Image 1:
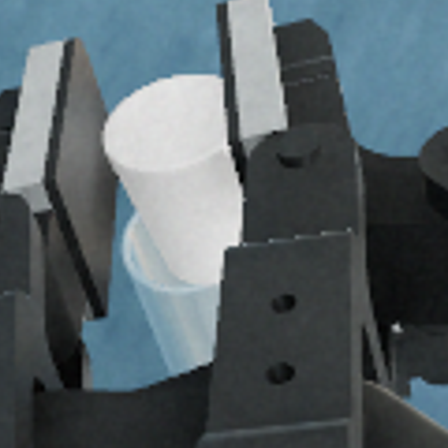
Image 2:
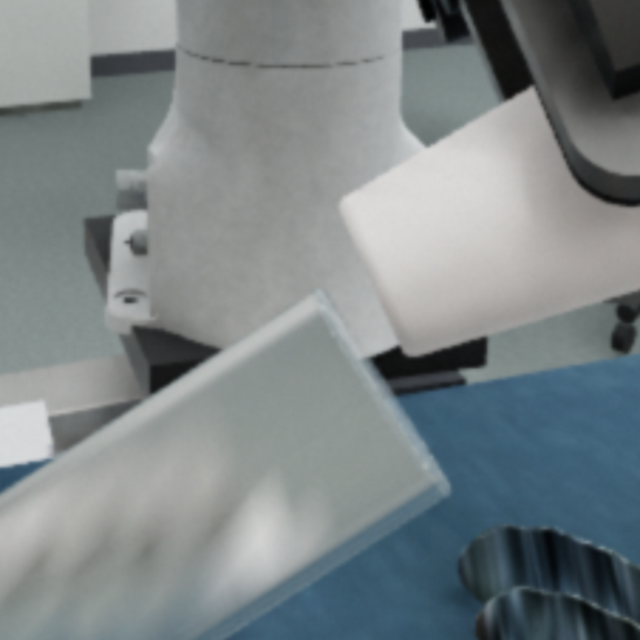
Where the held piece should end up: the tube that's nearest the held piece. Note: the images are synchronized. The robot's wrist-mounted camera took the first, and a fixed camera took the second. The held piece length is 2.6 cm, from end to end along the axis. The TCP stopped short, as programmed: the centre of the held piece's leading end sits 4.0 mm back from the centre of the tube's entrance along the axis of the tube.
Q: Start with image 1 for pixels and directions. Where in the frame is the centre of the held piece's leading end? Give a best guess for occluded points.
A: (216,251)
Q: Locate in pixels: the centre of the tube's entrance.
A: (186,235)
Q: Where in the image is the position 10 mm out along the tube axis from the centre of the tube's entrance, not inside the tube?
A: (172,196)
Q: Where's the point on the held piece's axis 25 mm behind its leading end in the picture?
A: (175,126)
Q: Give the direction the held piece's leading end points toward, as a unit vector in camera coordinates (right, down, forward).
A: [0.29, 0.71, 0.64]
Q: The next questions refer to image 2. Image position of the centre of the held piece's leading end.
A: (370,280)
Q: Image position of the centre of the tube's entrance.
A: (385,386)
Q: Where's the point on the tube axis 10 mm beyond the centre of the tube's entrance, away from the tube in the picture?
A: (480,325)
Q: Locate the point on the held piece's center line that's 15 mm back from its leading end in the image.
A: (527,211)
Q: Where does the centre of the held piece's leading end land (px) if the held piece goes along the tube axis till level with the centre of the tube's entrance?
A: (332,304)
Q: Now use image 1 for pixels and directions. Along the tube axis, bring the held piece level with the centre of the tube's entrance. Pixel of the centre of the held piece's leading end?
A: (221,267)
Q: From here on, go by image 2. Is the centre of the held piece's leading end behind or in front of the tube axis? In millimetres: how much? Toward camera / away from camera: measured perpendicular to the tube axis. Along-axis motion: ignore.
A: In front, 2.7 mm
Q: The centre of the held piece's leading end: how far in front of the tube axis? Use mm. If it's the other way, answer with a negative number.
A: 2.7
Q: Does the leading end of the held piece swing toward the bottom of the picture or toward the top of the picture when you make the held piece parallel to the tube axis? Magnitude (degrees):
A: Down, 9.0°
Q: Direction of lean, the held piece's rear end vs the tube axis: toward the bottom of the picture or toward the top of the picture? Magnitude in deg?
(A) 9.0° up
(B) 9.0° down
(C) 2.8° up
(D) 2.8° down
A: B
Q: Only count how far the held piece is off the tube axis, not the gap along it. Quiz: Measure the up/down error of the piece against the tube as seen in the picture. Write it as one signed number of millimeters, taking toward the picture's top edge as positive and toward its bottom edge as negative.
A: +8.5 mm
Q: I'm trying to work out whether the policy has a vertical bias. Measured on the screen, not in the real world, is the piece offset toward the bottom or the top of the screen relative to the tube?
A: Top
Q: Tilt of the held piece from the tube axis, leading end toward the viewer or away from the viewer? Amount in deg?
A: Away, 1.1°
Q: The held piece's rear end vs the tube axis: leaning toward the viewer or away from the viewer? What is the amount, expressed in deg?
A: Toward, 1.1°
